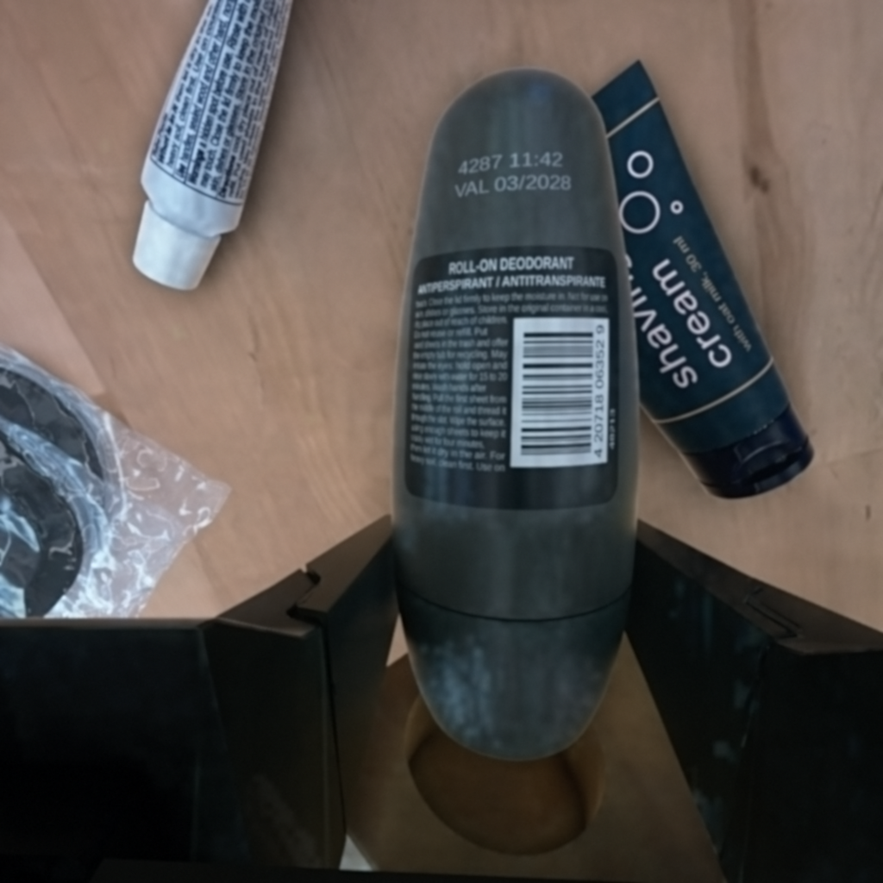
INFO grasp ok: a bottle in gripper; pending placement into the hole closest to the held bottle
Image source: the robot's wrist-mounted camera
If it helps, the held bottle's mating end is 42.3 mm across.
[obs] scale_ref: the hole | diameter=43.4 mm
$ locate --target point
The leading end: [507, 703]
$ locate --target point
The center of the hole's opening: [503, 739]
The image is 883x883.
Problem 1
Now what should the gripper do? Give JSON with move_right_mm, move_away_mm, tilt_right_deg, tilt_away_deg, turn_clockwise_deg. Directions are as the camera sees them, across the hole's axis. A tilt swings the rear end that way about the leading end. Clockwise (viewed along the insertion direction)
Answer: {"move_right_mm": 0.6, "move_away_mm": 3.5, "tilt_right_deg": 9, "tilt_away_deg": -12, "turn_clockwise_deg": 0}
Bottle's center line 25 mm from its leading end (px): [508, 587]
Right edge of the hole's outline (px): [605, 773]
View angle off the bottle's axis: 53°
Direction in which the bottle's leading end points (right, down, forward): [0.01, 0.99, 0.16]

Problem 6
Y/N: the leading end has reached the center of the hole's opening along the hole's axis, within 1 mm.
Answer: No
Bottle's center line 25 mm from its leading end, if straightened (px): [525, 606]
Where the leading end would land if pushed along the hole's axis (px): [497, 753]
